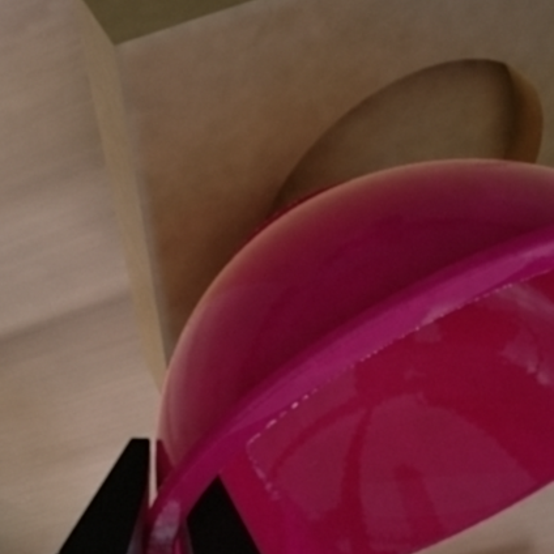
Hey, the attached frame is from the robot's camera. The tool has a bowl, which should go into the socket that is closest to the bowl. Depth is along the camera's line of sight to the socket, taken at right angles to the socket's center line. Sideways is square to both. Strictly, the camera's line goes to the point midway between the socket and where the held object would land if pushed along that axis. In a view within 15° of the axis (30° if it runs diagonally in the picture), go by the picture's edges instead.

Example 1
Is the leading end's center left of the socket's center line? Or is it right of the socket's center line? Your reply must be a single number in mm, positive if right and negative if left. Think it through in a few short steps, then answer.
Leading end at (318, 270), socket at (398, 211)
Gap along the axis ≈ 7.7 mm
Pushed straight in, it lands at (302, 248)
Its miss has a component of 98.0 px left
Scale that way ≈ 4.64 px/mm
Offset = 98.0 / 4.64 = 21.1 mm
Answer: -21.1
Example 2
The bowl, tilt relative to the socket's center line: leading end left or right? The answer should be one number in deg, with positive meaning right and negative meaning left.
3
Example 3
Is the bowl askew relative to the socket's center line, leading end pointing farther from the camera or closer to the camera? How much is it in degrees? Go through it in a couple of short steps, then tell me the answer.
Leading end at (318, 270)
50 mm back along its center line: (436, 455)
If it were straight, that would be at (446, 443)
The difference has a component of 5.6 px farther from the camera
At about 2.16 px/mm, that's 5.6 / 2.16 = 2.6 mm
Its back end leans asin(2.6 / 50) = 3° that way, so its leading end points closer to the camera
Answer: closer, 3°
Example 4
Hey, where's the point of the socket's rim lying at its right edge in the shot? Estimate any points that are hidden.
(539, 97)
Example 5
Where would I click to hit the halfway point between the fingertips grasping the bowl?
(165, 444)
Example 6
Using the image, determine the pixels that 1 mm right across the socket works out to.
4.7
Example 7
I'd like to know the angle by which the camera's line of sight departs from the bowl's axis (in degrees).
56°
